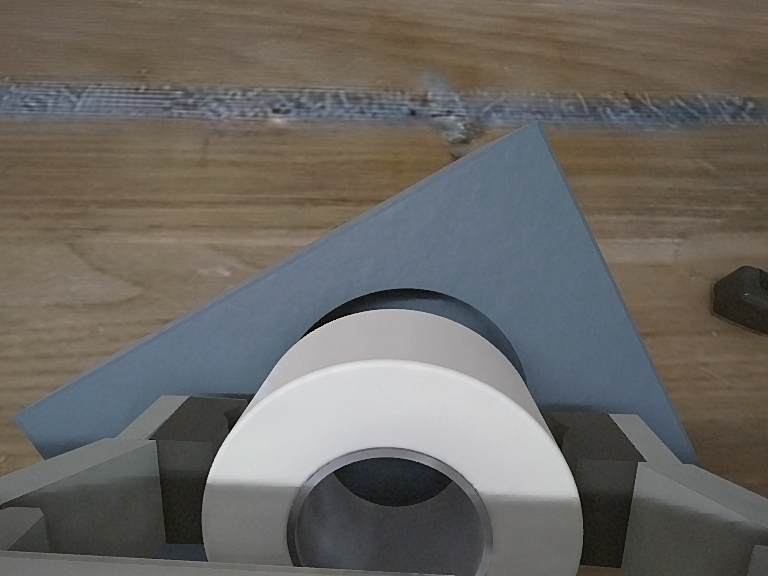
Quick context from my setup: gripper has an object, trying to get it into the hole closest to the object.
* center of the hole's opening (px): (403, 416)
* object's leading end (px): (394, 445)
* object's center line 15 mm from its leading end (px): (391, 496)
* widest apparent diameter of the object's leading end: 285 px
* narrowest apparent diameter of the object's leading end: 256 px
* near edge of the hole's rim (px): (367, 293)
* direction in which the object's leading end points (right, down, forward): [0.05, -0.23, 0.97]
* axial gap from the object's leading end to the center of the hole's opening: 11 mm
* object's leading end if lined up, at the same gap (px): (411, 439)
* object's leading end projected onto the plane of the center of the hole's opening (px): (388, 421)

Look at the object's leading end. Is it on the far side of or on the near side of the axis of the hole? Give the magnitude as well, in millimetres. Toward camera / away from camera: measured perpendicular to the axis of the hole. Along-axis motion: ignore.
0 mm

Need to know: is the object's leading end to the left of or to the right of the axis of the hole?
left

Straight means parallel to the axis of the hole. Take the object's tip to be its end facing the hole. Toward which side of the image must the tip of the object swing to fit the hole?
Left

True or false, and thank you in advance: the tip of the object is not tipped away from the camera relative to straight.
True

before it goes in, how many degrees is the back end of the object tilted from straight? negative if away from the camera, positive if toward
-3°
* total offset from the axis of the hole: 3 mm
